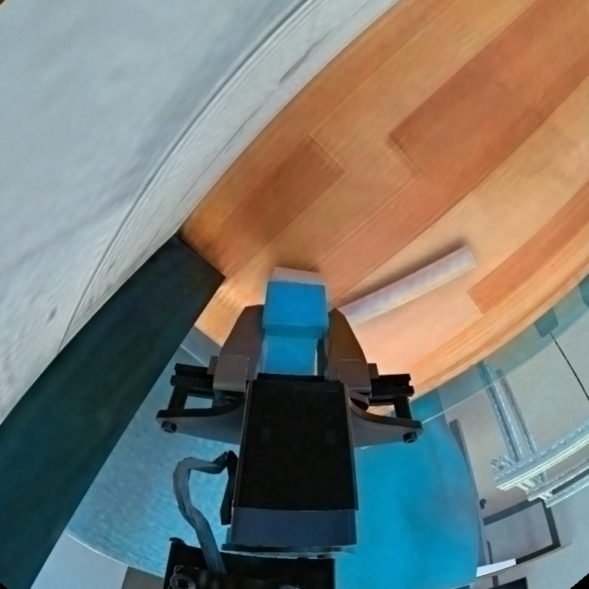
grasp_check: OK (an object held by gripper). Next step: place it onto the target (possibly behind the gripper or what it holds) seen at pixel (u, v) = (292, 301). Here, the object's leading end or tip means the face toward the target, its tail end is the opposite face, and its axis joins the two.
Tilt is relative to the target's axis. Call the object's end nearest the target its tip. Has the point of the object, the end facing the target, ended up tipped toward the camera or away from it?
Toward the camera
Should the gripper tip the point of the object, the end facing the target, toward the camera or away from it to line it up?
Away from it
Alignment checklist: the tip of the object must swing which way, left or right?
right
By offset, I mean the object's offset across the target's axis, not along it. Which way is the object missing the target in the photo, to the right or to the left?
It's missing it to the right.
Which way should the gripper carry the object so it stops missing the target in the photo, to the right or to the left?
It should carry it to the left.
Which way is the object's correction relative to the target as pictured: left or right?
Left
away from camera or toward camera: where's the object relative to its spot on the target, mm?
toward camera, 2.1 mm
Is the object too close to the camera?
Yes.
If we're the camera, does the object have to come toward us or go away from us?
away from us
